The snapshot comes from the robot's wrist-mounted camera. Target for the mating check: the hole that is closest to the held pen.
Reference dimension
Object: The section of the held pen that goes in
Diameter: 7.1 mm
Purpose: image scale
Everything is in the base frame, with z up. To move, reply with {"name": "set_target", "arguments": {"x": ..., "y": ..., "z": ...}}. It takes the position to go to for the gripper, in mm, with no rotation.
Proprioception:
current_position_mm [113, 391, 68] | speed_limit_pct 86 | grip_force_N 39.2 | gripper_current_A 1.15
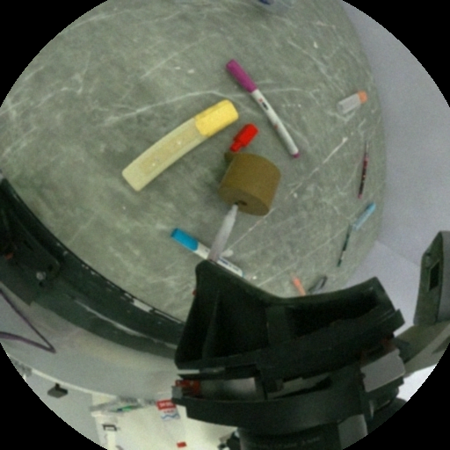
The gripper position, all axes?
[113, 391, 68]

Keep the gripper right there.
{"name": "set_target", "arguments": {"x": 113, "y": 391, "z": 68}}
